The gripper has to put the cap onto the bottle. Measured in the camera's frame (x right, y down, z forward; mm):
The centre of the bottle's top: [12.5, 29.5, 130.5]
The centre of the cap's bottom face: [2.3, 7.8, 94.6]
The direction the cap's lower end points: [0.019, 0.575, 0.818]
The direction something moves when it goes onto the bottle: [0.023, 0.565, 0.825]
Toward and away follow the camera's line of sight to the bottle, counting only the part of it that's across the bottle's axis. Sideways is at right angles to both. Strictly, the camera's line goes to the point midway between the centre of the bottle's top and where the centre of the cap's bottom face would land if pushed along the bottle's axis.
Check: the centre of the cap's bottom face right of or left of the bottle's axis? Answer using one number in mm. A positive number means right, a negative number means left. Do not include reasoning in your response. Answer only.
-9.0
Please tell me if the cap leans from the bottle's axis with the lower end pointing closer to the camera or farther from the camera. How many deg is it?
1 deg closer
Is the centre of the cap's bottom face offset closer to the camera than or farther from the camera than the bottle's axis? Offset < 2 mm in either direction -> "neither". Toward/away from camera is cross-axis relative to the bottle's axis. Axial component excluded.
Closer
